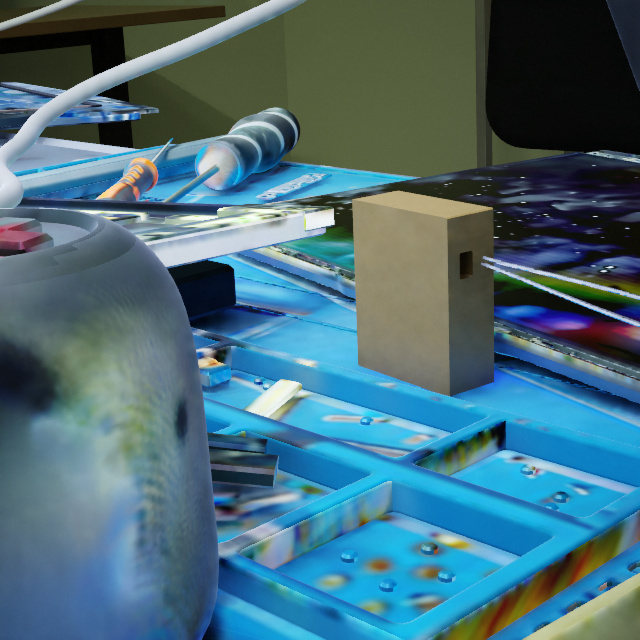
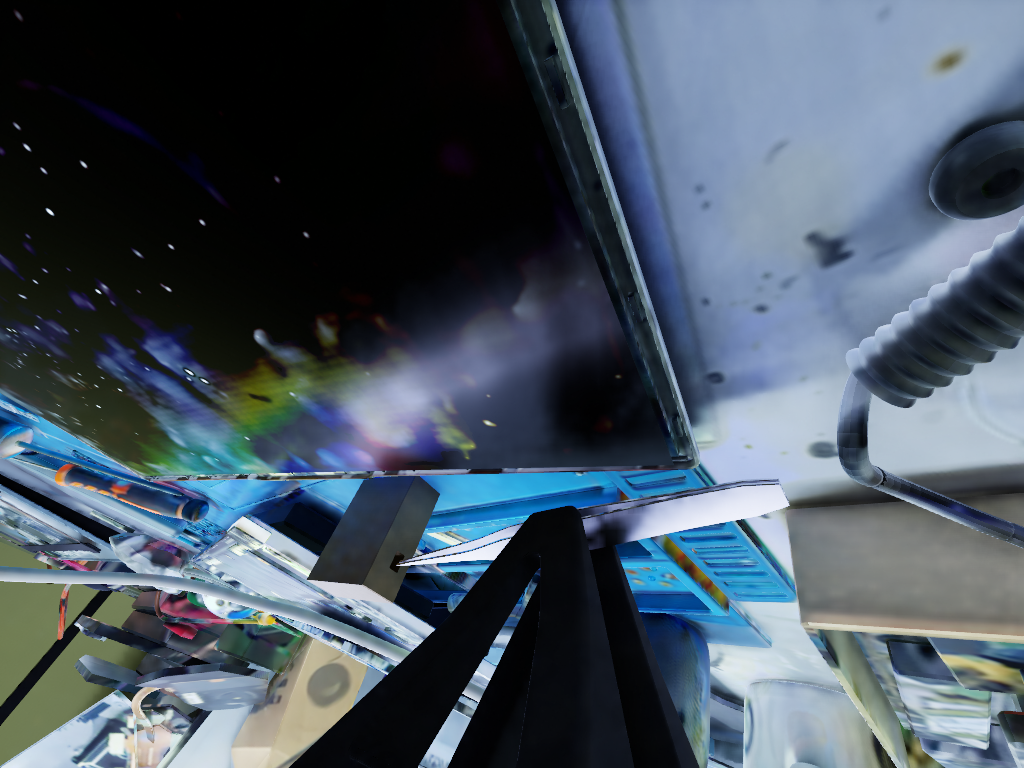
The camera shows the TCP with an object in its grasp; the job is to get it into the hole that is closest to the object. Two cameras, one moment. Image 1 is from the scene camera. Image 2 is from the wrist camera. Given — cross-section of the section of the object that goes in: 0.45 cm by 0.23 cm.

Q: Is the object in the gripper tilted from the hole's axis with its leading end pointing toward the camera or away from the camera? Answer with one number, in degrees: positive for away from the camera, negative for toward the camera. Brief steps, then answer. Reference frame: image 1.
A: If it were straight, the object would be seen about 46° from end-on
It's seen about 54° from end-on
Its rear end leans 54 - 46 = 8° away from the camera, so its leading end points toward the camera
=> -8

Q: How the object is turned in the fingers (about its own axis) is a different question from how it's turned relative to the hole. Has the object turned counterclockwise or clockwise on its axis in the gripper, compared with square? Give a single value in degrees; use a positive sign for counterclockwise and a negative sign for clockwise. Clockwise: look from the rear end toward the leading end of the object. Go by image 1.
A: -15

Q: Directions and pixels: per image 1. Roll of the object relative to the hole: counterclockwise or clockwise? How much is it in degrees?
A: 21° clockwise

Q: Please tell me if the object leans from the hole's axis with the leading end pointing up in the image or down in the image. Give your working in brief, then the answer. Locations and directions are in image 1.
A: Leading end at (482, 260)
30 mm back along its center line: (588, 294)
If it were straight, that would be at (581, 283)
The difference has a component of 9.4 px down in the image
At about 4.62 px/mm, that's 9.4 / 4.62 = 2.0 mm
Its rear end leans asin(2.0 / 30) = 4° that way, so its leading end points up in the image
=> up

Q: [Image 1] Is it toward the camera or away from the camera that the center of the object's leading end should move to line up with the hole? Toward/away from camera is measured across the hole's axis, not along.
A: toward
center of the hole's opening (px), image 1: (466, 265)
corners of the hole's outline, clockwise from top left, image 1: (459, 253), (472, 250), (472, 276), (459, 279)
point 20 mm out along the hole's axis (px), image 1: (528, 279)
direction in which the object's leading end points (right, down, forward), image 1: [-0.69, -0.28, 0.67]
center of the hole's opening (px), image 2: (397, 561)
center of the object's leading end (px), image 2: (398, 563)
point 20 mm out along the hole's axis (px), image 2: (436, 563)
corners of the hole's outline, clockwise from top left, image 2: (397, 550), (404, 555), (397, 573), (389, 567)
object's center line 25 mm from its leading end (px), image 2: (448, 554)
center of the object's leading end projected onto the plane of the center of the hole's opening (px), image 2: (392, 563)
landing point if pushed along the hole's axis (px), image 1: (471, 258)

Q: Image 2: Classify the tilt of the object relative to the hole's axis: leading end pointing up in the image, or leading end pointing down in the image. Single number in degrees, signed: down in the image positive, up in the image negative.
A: +8
